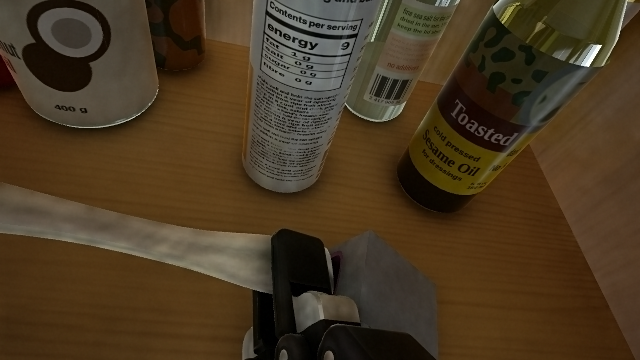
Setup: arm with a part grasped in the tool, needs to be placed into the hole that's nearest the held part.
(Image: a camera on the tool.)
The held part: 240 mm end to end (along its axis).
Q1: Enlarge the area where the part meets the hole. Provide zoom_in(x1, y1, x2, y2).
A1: zoom_in(130, 90, 390, 350)
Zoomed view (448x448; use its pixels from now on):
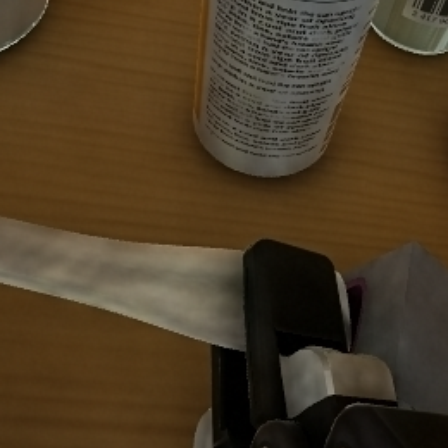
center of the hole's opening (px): (344, 325)
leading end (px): (340, 315)
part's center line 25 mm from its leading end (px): (250, 302)
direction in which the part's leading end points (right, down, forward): [0.78, 0.26, 0.56]
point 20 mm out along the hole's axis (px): (285, 282)
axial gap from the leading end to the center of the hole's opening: 6 mm
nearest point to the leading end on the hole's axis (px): (328, 313)
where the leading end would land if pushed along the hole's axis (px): (357, 327)
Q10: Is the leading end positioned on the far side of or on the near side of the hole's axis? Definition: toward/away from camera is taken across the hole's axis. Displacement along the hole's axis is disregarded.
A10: near side
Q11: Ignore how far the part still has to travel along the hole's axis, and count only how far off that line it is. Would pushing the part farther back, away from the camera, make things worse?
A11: No
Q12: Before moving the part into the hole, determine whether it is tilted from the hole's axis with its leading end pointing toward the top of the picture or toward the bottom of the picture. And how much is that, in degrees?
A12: 21° up
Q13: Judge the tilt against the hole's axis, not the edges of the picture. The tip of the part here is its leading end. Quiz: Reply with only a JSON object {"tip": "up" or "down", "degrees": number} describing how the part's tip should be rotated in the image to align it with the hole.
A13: {"tip": "down", "degrees": 21}
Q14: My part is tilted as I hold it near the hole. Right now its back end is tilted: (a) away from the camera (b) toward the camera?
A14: b
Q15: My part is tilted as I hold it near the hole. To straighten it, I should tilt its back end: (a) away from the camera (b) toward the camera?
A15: a
